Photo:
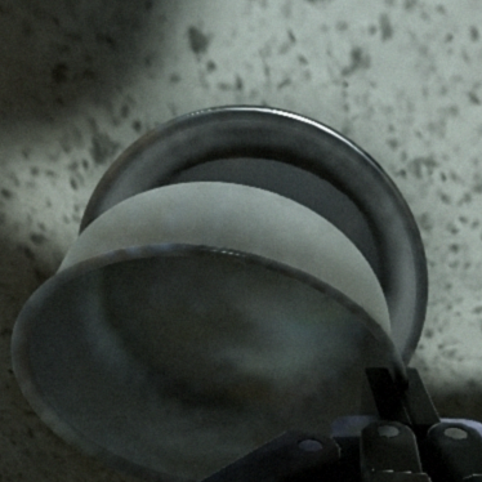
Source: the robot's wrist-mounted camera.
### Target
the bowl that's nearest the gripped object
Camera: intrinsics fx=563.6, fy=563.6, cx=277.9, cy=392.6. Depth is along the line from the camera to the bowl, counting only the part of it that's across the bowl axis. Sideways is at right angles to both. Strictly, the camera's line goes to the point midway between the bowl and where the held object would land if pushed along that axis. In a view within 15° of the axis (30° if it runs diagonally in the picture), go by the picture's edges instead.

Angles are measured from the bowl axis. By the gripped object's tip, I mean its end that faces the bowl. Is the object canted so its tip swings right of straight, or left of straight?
Left
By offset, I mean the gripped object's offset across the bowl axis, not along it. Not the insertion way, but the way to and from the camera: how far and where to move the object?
5.8 mm farther from the camera
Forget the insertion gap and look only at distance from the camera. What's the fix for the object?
Move it away from the camera.
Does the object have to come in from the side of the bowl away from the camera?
No
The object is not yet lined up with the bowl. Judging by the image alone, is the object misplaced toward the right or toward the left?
Toward the left
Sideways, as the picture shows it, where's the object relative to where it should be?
Too far left
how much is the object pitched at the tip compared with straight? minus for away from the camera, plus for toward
+20.3°
